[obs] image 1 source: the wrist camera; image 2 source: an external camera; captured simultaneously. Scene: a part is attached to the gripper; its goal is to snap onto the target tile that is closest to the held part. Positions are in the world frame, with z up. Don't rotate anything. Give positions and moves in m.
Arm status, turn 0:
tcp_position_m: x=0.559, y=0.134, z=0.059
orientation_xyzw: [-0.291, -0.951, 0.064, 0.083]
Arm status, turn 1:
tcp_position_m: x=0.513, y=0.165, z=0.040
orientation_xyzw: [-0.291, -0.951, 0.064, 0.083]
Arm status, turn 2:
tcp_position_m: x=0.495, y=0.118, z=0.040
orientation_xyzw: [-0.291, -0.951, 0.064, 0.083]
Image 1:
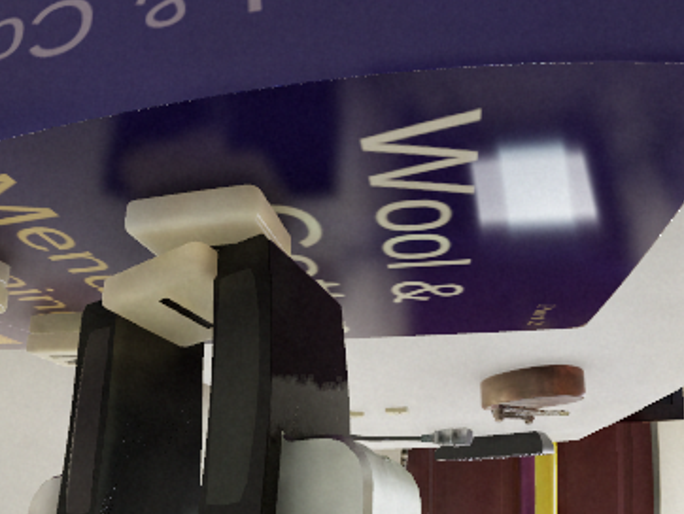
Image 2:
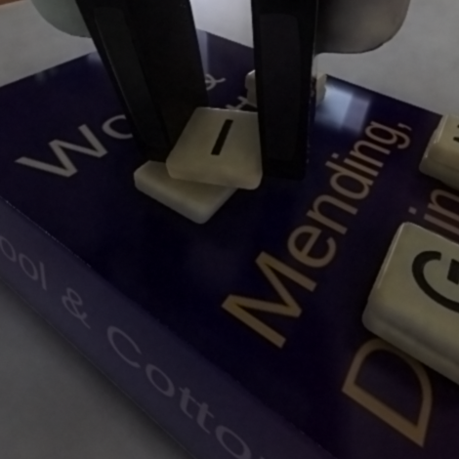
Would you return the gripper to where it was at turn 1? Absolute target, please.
x=0.513, y=0.165, z=0.040
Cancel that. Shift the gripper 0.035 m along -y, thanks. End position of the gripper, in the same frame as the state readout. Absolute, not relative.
x=0.495, y=0.083, z=0.040
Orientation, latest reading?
[-0.291, -0.951, 0.064, 0.083]
